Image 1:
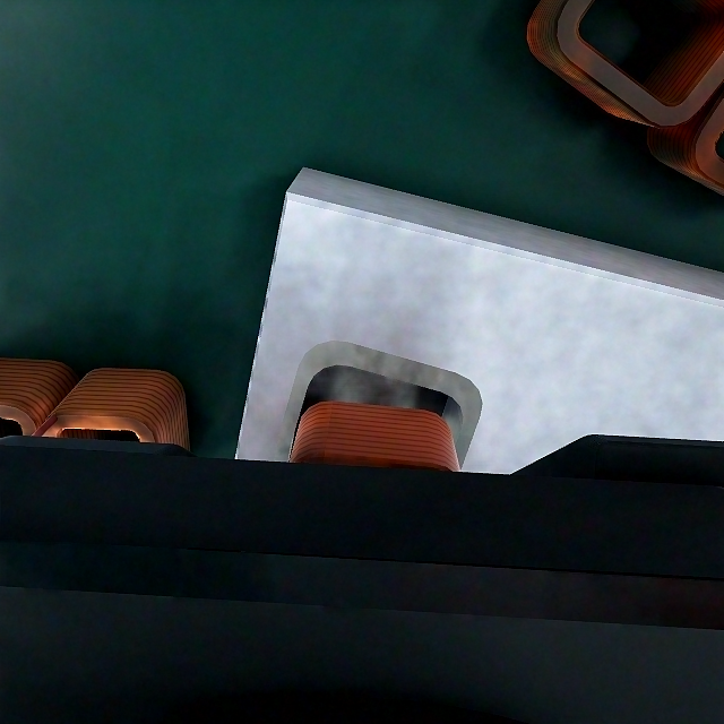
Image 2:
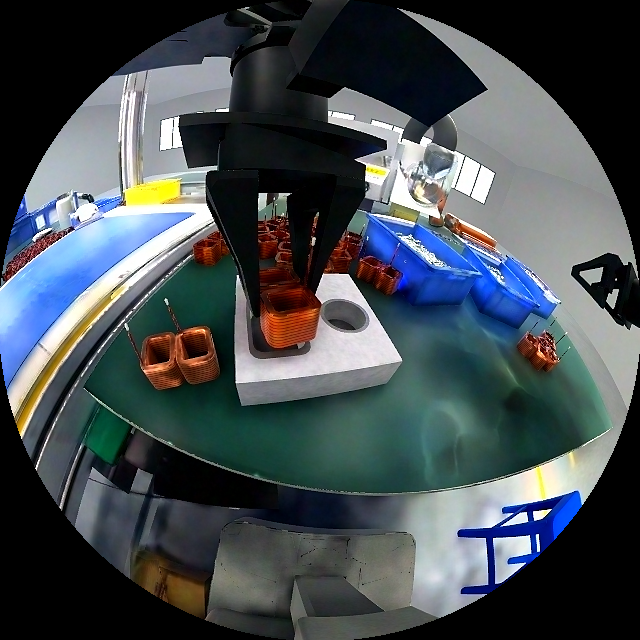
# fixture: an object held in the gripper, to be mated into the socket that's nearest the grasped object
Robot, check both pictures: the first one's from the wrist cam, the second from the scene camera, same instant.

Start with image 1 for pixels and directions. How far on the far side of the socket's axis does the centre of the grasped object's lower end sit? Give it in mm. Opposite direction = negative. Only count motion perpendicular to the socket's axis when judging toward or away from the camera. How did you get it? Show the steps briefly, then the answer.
Image 1: leading end at [368, 522], socket at [358, 492]
Image 2: leading end at [280, 316], socket at [274, 318]
Let g be the gap along the axis, d the offset away from image 1's camera, and s the offset to the right in image 1
s ≈ 2.3 mm
In image 1 it looks 5.8 mm out along the axis: 0.58 g + 0.81 d - 0.01 s = 5.8
In image 2 it looks 1.3 mm out along the axis: 0.74 g - 0.64 d + 0.23 s = 1.3
Solving: g = 4.5 mm, d = 4.0 mm
Final answer: 4.0
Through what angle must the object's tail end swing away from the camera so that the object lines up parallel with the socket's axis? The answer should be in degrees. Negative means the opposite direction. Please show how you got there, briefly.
If it were straight, the object would be seen about 38° from end-on
It's seen about 33° from end-on
Its tail end leans 38 - 33 = 5° closer to the camera, so its leading end points farther from the camera
Final answer: 5
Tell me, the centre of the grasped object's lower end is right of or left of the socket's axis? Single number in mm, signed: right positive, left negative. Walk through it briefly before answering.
Leading end at [368, 522], socket at [358, 492]
Gap along the axis ≈ 4.4 mm
Pushed straight in, it lands at [369, 508]
Its miss has a component of 10.8 px right
Scale that way ≈ 4.78 px/mm
Offset = 10.8 / 4.78 = 2.3 mm
Final answer: 2.3
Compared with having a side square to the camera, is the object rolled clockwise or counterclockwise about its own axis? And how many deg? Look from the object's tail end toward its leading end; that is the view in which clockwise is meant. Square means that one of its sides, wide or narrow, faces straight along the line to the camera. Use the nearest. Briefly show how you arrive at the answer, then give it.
Across its leading end, its midline runs from [294, 518] to [443, 525]
Square to the camera, that would run from [294, 519] to [443, 524]
So it's rolled about 1° clockwise
Final answer: 1 degree clockwise
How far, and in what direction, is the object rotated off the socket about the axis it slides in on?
11 degrees counterclockwise
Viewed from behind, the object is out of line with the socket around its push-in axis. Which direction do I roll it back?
Clockwise
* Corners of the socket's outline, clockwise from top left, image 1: [310, 358], [472, 395], [399, 605], [260, 577]
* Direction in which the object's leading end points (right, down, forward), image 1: [0.02, -0.34, 0.94]
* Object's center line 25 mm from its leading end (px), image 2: [281, 282]
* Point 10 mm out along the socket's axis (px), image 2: [275, 306]
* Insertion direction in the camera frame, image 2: [-0.17, 0.73, 0.66]
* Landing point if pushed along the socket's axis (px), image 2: [279, 321]
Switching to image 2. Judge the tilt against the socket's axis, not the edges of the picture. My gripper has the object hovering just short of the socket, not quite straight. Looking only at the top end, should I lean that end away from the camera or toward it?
Toward the camera.
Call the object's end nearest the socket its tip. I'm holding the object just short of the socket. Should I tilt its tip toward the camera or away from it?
Away from the camera.
